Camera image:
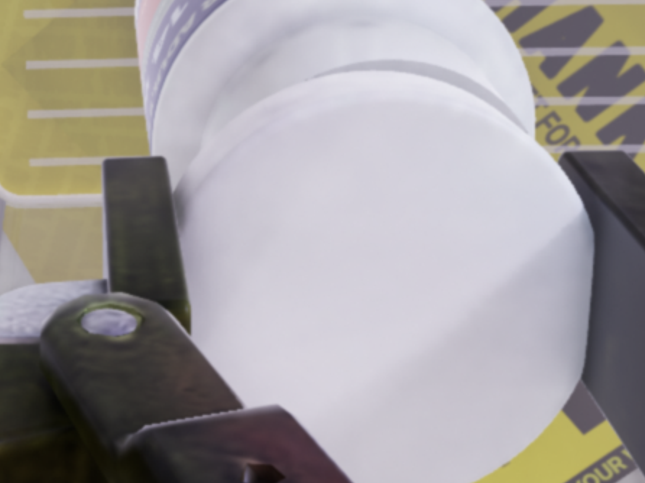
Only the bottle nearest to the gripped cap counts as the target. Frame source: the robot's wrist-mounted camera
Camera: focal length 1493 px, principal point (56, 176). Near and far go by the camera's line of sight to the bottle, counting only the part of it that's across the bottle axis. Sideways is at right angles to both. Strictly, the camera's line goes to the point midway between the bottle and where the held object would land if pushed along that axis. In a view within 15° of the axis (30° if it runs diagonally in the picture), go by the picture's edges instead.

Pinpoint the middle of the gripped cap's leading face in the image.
(361, 274)
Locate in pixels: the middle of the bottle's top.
(377, 218)
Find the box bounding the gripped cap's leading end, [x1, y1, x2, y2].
[152, 69, 570, 465]
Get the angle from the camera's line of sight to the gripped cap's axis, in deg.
22°
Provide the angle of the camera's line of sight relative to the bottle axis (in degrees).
27°
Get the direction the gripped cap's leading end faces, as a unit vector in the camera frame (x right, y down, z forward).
[0.02, -0.27, 0.96]
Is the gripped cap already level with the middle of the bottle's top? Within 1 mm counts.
No
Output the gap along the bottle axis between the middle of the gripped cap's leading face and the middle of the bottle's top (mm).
16 mm
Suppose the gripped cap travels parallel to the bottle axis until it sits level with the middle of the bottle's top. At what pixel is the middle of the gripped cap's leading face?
(338, 213)
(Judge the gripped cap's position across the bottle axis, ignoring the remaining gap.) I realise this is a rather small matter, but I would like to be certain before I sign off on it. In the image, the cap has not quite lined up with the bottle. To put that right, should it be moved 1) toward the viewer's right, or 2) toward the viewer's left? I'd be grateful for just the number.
1
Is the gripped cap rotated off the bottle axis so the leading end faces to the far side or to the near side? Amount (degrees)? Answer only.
Far side, 7°
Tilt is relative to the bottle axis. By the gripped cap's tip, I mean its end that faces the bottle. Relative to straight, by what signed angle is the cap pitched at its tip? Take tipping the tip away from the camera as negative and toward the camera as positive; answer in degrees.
-7°
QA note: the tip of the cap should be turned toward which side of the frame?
Right
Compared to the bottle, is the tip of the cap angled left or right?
Left.
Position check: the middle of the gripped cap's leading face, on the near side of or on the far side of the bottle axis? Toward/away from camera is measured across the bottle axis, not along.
Near side
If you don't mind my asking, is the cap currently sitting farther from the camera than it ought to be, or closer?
closer
